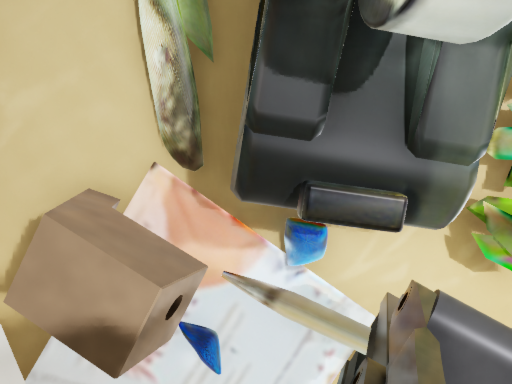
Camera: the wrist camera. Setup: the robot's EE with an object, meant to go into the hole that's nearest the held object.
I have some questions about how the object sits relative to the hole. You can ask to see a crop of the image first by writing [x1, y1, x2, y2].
[110, 150, 320, 360]
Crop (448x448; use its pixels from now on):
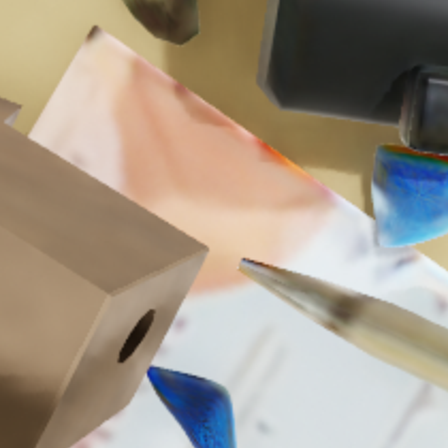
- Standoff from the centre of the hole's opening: 8 mm
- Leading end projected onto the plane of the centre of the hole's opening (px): [195, 236]
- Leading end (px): [239, 263]
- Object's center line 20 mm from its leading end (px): [364, 321]
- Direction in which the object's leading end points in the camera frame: [-0.90, -0.43, -0.02]

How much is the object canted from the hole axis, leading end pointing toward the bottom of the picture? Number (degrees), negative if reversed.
+7

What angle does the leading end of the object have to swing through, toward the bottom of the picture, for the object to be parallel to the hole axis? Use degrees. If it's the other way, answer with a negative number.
-7
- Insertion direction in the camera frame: [-0.85, -0.48, 0.21]

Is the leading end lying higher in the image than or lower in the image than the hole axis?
Higher

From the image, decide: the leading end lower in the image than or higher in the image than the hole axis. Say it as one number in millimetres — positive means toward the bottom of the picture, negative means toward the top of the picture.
-16

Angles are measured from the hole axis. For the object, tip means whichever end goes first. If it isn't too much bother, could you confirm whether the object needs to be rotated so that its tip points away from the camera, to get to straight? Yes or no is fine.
Yes
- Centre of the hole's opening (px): [136, 336]
